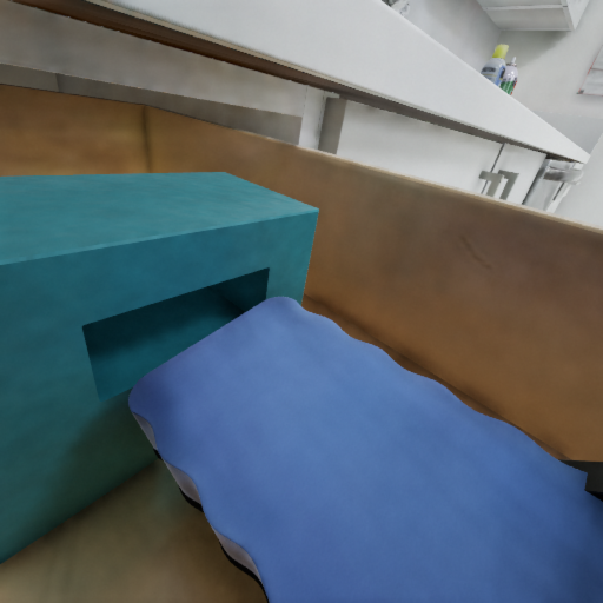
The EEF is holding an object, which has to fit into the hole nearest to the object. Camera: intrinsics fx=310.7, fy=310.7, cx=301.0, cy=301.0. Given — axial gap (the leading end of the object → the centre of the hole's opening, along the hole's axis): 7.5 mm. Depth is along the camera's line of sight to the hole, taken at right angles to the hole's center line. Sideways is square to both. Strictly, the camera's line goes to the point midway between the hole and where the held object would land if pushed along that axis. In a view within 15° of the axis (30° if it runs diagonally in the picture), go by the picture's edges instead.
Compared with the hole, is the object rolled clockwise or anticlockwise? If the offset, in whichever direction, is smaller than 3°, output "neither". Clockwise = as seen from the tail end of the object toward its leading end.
anticlockwise
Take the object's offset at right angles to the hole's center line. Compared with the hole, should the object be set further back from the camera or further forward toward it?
Further forward
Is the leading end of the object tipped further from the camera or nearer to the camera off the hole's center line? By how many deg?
1° further
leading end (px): (216, 358)
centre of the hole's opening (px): (196, 325)
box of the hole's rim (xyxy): [79, 267, 269, 403]
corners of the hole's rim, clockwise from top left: (79, 326), (269, 267), (262, 325), (100, 403)
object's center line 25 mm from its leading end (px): (274, 409)
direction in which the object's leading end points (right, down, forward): [-0.74, -0.43, 0.52]
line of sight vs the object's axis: 52°
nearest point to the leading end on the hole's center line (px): (211, 338)
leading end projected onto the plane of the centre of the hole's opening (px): (202, 345)
